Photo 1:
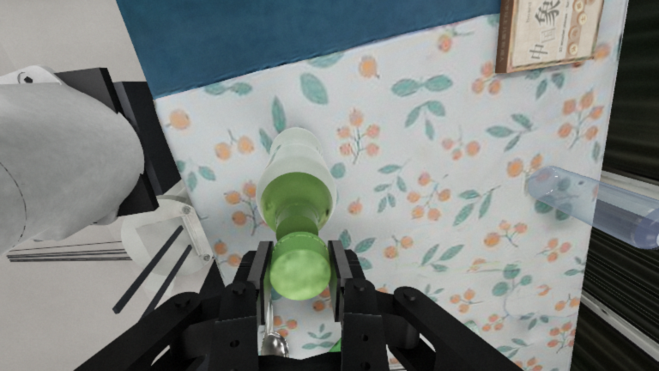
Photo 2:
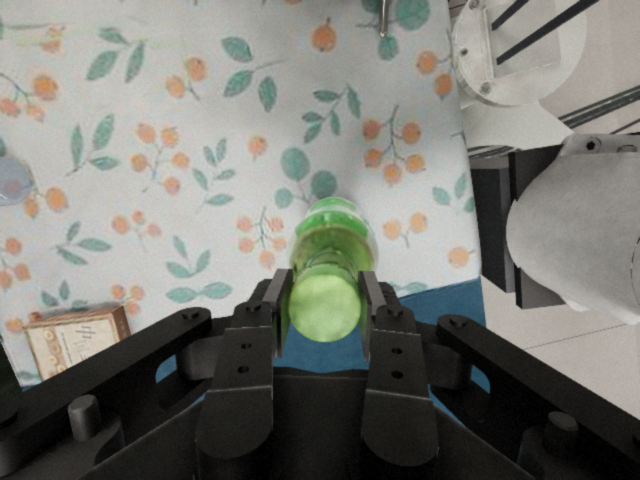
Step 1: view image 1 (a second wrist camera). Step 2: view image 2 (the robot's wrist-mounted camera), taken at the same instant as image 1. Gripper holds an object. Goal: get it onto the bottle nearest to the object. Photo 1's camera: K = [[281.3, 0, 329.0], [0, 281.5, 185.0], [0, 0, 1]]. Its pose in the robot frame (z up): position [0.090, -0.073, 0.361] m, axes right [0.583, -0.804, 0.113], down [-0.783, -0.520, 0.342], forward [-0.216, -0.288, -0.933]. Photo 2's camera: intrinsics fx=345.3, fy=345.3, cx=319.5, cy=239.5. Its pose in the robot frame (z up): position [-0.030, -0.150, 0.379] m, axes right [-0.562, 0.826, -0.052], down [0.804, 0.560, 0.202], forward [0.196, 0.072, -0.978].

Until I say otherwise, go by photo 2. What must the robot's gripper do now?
Shift the object 1.8 mm right and 2.2 mm farther from the camera. Then guide it straight on.
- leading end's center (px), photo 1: (300, 256)
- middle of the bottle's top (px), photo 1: (297, 234)
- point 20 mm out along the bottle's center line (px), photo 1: (297, 253)
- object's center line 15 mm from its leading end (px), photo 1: (300, 274)
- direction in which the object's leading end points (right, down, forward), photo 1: [-0.10, -0.34, 0.93]
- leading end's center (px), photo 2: (325, 294)
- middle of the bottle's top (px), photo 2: (329, 285)
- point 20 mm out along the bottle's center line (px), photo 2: (328, 299)
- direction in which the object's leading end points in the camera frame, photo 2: [0.04, -0.20, 0.98]
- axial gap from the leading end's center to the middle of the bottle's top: 19.4 mm
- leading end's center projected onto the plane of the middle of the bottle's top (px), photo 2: (326, 280)
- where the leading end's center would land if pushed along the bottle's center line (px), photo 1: (299, 237)
